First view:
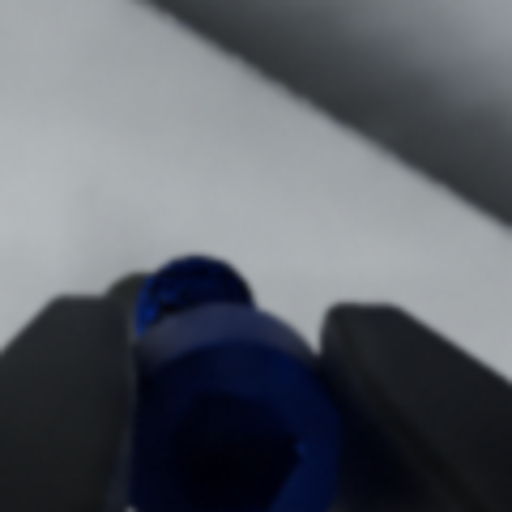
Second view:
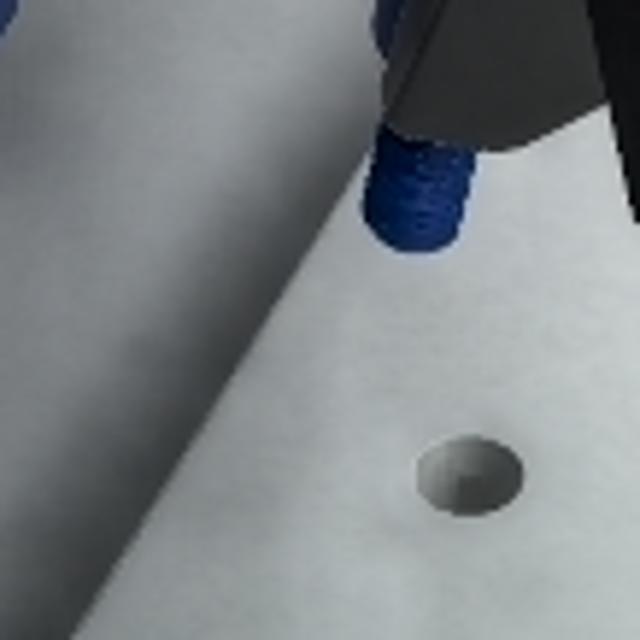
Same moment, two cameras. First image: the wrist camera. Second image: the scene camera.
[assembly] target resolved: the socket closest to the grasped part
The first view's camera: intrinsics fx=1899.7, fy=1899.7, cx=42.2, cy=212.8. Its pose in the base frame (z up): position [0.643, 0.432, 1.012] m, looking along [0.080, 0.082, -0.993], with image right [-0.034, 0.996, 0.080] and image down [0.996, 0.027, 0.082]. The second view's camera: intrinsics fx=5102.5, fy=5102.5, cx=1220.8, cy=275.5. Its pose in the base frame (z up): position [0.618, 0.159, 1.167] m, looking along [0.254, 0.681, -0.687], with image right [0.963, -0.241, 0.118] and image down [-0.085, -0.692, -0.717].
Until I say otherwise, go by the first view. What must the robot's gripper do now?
Swing the grasped part's tail end 4.9 degrees to the right and 8.0 degrees toward the top of the picture, pivoting on its leading end. Move the grasped part 1.2 mm to the right and 5.4 mm toward the bottom of the picture. Then slide it straight in.
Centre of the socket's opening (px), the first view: (148, 324)
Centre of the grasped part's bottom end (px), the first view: (194, 310)
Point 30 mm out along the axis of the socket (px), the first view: (207, 385)
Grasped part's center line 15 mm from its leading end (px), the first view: (212, 378)
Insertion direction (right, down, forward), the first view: [-0.08, -0.08, 0.99]
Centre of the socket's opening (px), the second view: (468, 474)
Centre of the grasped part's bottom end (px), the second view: (409, 217)
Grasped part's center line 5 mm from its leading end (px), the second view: (420, 175)
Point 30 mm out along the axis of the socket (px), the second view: (474, 214)
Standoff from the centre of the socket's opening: 31.6 mm
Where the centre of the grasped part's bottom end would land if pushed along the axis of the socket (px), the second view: (406, 492)
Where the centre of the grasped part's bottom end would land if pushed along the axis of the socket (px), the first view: (134, 260)

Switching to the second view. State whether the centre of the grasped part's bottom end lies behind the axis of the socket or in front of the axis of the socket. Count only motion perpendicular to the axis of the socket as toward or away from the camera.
In front

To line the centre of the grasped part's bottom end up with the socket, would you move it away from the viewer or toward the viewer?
Away

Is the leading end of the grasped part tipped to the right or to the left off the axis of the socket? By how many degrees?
8.8 degrees left

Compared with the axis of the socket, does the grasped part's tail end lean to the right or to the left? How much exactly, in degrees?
8.8 degrees right
